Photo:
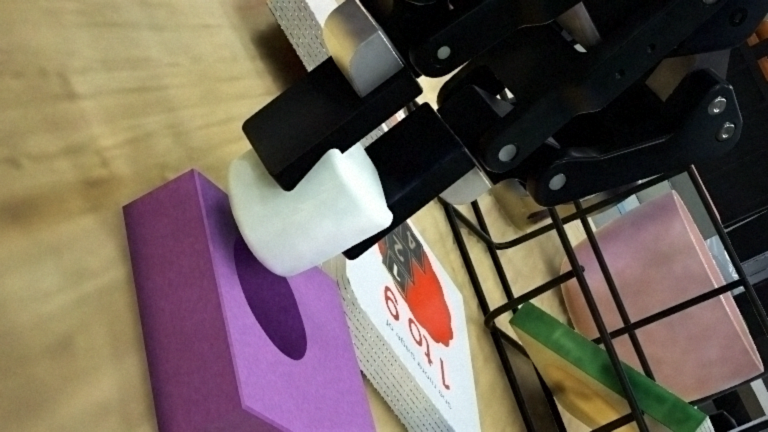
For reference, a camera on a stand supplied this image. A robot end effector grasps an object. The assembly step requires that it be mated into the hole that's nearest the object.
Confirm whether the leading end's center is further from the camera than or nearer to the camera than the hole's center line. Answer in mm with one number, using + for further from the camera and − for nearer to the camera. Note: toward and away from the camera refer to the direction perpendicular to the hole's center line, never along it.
-4
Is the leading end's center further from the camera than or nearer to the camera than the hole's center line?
nearer
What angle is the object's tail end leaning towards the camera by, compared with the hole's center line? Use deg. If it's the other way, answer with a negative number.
-1
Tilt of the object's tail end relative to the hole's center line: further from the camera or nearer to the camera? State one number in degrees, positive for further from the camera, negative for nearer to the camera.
1
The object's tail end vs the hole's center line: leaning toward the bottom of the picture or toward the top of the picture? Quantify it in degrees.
0°
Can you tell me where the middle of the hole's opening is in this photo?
[270, 296]
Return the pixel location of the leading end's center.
[253, 223]
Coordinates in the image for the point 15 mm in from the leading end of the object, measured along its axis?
[309, 194]
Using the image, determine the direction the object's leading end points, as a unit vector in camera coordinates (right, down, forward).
[-0.87, 0.44, 0.24]
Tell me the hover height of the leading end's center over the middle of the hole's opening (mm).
6
